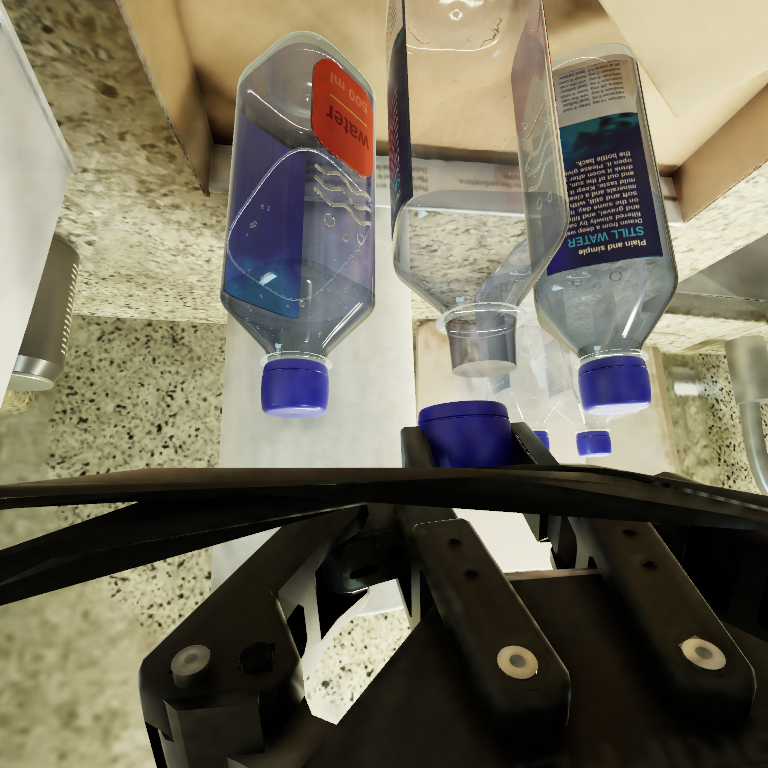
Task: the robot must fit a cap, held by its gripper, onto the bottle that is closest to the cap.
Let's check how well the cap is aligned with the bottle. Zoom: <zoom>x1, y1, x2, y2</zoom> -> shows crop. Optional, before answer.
<zoom>390, 300, 580, 490</zoom>
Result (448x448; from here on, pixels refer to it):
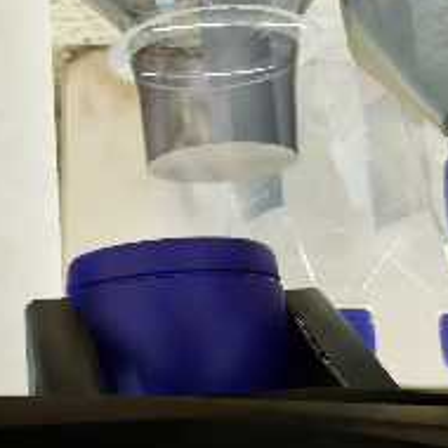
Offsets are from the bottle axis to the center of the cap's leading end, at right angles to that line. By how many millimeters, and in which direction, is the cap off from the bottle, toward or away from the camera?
12.5 mm toward the camera
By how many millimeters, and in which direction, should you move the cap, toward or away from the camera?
12.5 mm away from the camera
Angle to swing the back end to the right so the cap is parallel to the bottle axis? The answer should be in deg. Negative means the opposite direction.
-1
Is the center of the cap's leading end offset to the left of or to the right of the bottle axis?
Left
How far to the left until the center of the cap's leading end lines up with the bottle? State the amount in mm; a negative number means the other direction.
-8.5
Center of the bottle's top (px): (221, 164)
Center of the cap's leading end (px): (169, 257)
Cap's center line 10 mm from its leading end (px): (175, 327)
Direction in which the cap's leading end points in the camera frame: [-0.05, -0.97, 0.24]
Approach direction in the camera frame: [-0.02, -0.97, 0.25]
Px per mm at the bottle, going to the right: 6.6
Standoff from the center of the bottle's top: 16.5 mm
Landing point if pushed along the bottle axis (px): (162, 146)
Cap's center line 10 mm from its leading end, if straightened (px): (173, 327)
